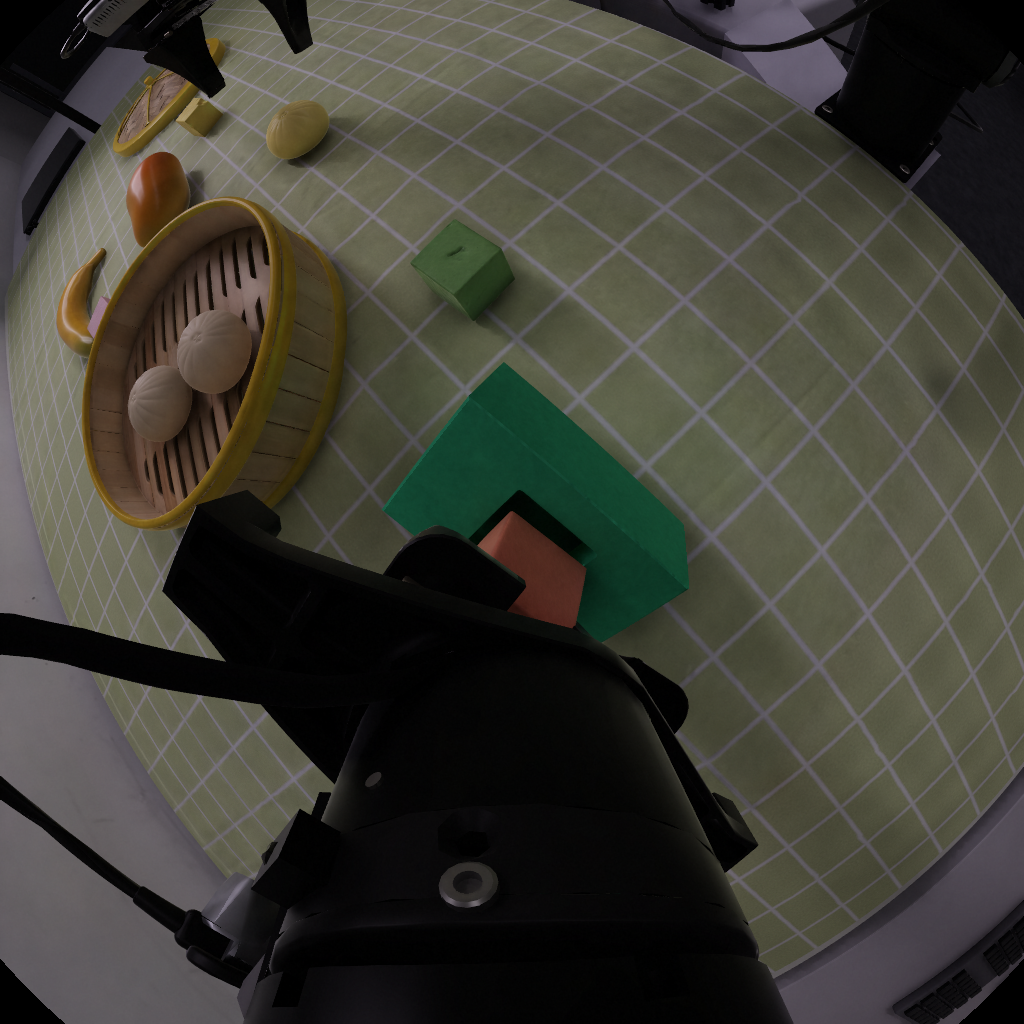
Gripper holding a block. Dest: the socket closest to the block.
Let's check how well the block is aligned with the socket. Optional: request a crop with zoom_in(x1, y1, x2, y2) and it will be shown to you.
zoom_in(410, 410, 700, 700)
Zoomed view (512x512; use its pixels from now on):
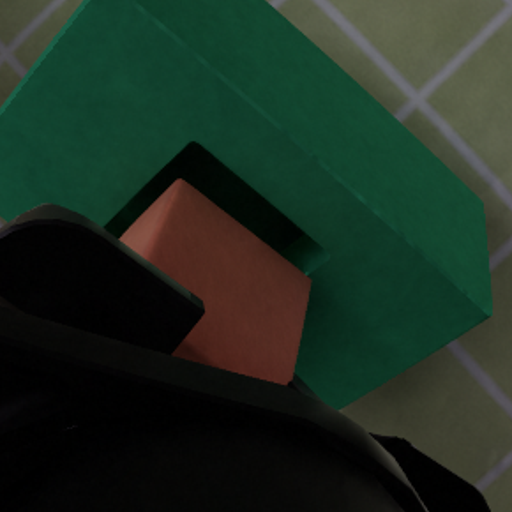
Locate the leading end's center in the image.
(195, 277)
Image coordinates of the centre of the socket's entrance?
(205, 250)
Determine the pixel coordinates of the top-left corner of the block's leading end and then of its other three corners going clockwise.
(179, 175), (314, 281), (209, 362), (85, 272)
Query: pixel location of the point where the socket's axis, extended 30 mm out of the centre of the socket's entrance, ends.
(167, 352)
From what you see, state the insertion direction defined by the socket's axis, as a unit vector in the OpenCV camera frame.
[0.24, -0.53, 0.81]
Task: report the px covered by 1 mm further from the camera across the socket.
3.8
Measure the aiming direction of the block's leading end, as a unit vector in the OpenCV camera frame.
[0.25, -0.53, 0.81]
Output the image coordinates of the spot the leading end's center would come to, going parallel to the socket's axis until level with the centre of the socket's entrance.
(196, 274)
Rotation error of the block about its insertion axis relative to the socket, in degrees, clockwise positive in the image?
-2
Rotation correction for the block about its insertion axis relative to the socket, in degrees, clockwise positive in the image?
+2
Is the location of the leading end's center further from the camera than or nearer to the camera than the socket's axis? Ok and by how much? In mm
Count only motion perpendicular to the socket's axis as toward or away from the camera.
Further, 6.8 mm
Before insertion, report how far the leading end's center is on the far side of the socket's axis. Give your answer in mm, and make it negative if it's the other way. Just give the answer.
6.8
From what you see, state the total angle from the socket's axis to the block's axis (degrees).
0°
